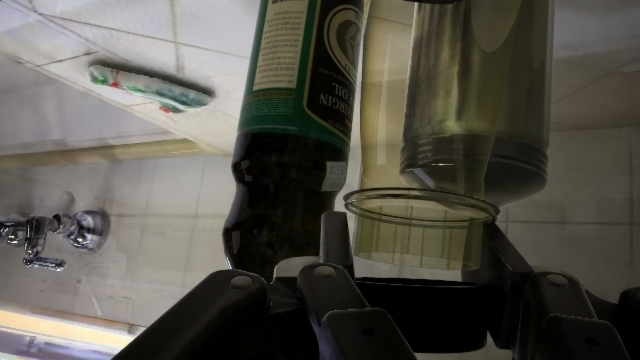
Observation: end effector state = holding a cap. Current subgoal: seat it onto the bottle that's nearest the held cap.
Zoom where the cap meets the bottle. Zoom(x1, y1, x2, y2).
zoom(280, 110, 530, 360)
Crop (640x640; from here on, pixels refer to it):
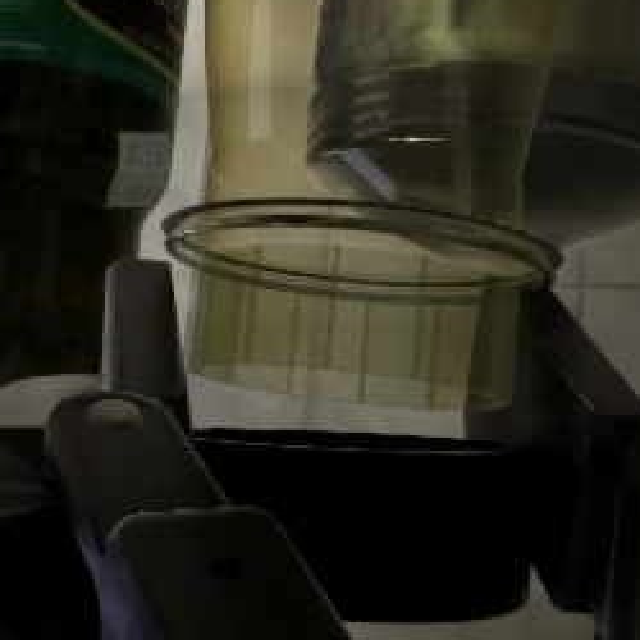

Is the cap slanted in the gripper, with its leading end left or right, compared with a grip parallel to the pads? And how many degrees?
Right, 0.3 degrees

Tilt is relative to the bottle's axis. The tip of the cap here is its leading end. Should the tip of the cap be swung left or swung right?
It should be swung right.

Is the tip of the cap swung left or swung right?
It's swung left.

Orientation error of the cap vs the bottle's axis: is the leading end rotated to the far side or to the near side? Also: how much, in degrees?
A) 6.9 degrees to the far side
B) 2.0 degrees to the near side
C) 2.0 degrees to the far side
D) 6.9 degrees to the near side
D

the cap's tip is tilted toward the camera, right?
yes

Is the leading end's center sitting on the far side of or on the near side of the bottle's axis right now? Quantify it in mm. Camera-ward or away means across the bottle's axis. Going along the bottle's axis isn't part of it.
Unclear from this view: somewhere between 6.0 mm to the near side and 6.0 mm to the far side. A closer look or another angle would help.
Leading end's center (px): (339, 437)
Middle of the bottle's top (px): (344, 388)
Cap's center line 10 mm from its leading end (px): (337, 532)
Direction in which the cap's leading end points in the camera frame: [0.04, -0.99, 0.12]
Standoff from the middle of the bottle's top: 5.3 mm
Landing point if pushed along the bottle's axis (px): (343, 388)
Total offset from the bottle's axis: 0.2 mm
